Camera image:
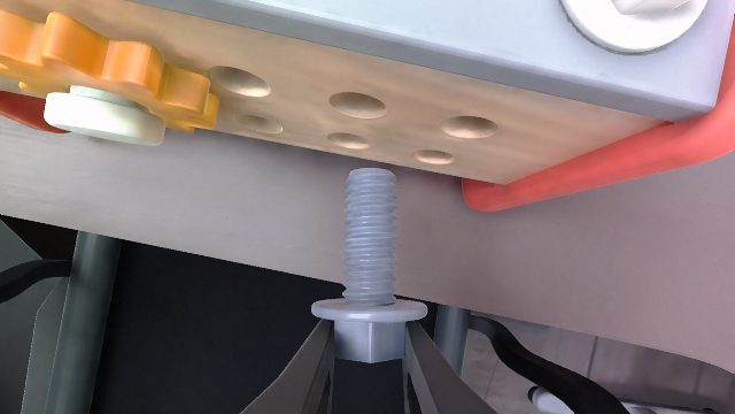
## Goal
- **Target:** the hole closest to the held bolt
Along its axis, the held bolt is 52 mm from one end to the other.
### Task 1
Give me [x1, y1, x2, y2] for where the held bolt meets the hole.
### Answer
[220, 0, 630, 410]
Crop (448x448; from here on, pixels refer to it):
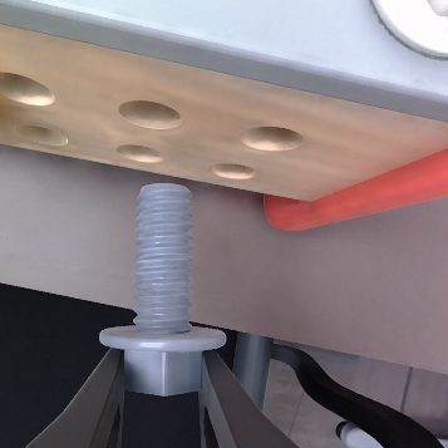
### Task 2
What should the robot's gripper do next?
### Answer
Swing the held bolt's tail end 8 degrees left, pivoting on its leading end. Shift the held bolt 7.6 mm left and 4.3 mm towards the camera. Then guide it straight in.
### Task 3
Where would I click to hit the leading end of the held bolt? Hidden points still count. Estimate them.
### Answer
(166, 188)
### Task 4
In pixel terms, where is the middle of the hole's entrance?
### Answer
(150, 115)
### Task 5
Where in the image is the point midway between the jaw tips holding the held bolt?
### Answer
(162, 362)
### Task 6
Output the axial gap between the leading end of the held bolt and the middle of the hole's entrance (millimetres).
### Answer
18.6 mm
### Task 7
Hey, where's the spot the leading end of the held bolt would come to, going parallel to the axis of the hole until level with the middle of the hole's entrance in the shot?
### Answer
(175, 126)
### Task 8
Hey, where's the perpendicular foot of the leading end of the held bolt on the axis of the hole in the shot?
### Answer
(139, 180)
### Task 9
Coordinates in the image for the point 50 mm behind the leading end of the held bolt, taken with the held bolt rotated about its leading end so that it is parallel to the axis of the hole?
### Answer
(137, 374)
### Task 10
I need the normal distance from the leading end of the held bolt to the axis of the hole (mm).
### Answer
8.8 mm
